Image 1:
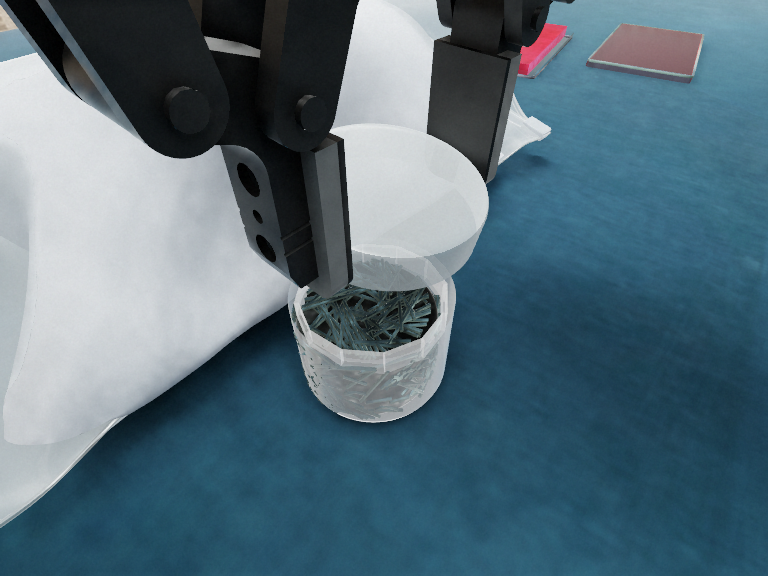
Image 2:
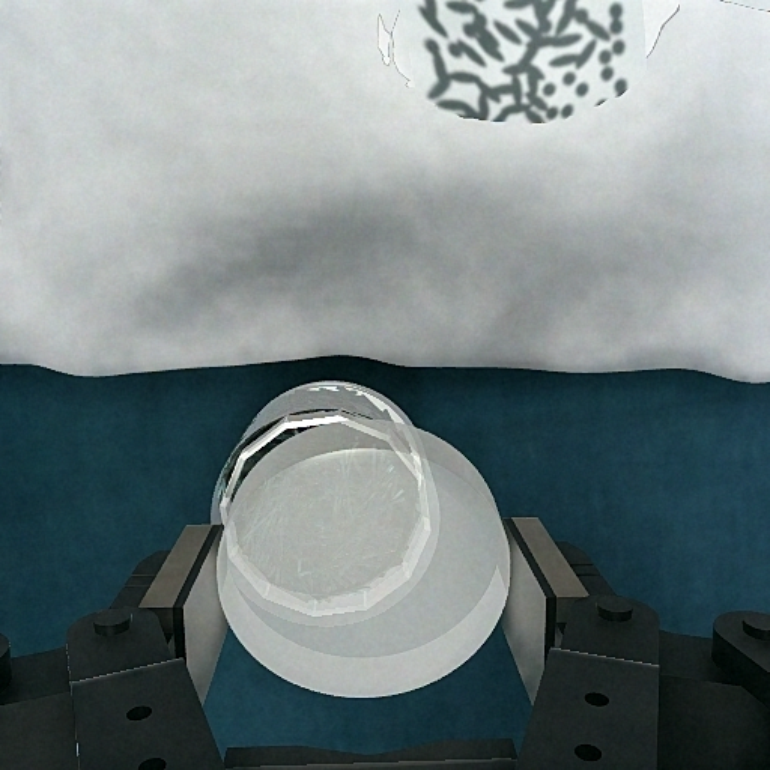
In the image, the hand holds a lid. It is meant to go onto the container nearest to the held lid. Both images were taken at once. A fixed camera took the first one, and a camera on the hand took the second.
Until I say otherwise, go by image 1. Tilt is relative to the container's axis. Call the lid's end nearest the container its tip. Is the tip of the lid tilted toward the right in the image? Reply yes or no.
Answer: no

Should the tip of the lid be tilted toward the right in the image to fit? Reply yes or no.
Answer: yes

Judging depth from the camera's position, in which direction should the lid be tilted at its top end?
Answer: Away from the camera's position

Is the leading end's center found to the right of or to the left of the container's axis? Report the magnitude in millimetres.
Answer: Right, 3.9 mm

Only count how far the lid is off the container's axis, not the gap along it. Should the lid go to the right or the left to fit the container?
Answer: It should go to the left.

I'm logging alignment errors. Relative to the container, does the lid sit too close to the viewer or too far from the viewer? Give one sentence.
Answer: It sits too far from the viewer.

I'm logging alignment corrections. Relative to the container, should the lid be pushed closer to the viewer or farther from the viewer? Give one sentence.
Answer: It should be pushed closer to the viewer.
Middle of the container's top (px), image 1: (372, 293)
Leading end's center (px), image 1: (383, 215)
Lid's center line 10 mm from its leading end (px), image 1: (388, 187)
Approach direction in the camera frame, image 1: [0.01, 0.70, 0.72]
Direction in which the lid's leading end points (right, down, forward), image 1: [-0.13, 0.61, 0.79]
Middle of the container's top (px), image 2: (326, 518)
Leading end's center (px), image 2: (364, 545)
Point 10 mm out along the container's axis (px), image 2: (324, 534)
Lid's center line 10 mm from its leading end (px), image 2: (364, 575)
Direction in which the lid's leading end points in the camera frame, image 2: [-0.04, -0.35, 0.94]
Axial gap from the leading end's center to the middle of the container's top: 23.4 mm
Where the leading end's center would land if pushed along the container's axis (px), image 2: (363, 506)
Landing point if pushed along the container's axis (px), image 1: (384, 274)
